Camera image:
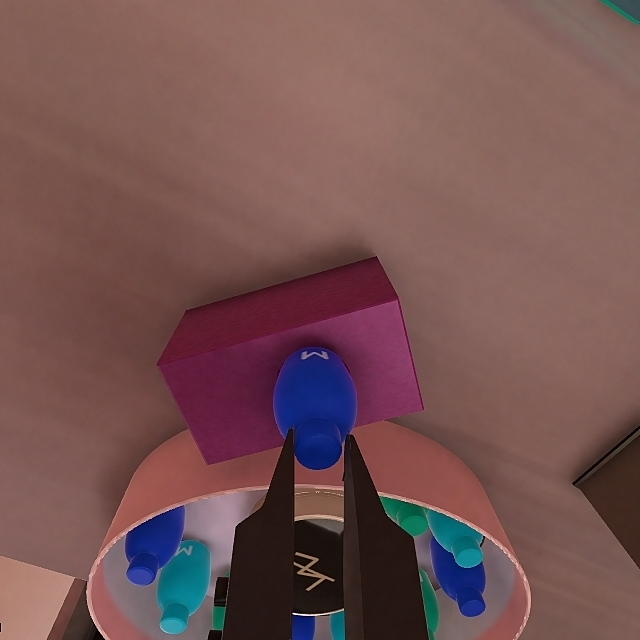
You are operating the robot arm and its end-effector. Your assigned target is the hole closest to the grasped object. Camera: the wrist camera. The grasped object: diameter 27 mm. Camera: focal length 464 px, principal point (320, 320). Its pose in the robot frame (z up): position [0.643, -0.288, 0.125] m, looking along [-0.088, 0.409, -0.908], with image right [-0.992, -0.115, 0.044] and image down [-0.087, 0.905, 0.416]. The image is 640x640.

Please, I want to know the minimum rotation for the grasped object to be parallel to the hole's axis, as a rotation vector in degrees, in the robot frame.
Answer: [0, 0, 0]
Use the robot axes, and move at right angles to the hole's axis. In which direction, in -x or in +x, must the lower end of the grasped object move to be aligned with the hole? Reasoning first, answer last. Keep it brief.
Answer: Move right ≈ 0.0 mm, along [-0.99, -0.16, 0.00]
Move away from the camera ≈ 4.8 mm, along [-0.16, 0.99, 0.00]
x: 0.0 × -0.99 + 4.8 × -0.16 = -0.8 mm
=> -x
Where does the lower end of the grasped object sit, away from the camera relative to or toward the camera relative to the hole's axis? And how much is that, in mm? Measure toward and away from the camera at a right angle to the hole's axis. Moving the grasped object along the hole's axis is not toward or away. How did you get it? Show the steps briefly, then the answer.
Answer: Leading end at (313, 374), hole at (313, 383)
Gap along the axis ≈ 1.2 mm
Pushed straight in, it lands at (313, 372)
Its miss has a component of 11.5 px toward the camera
Scale that way ≈ 2.38 px/mm
Offset = 11.5 / 2.38 = 4.8 mm
=> Toward, 4.8 mm
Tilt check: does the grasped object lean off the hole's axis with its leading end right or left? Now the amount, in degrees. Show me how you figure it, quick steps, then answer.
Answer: Leading end at (313, 374)
30 mm back along its center line: (316, 427)
If it were straight, that would be at (316, 427)
The difference has a component of 0.4 px right
At about 3.38 px/mm, that's 0.4 / 3.38 = 0.1 mm
Its rear end leans asin(0.1 / 30) = 0° that way
=> 0°
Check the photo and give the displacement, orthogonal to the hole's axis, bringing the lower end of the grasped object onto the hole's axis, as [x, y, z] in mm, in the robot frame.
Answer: [-0.8, 4.8, 0.0]
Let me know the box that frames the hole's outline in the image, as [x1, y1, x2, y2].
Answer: [275, 350, 351, 415]
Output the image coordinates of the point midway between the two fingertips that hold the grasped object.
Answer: (317, 431)
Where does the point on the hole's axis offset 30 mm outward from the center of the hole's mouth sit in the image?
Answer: (316, 437)
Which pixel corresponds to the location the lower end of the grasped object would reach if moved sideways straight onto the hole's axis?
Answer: (313, 385)
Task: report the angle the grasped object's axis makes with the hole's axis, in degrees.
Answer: 1°
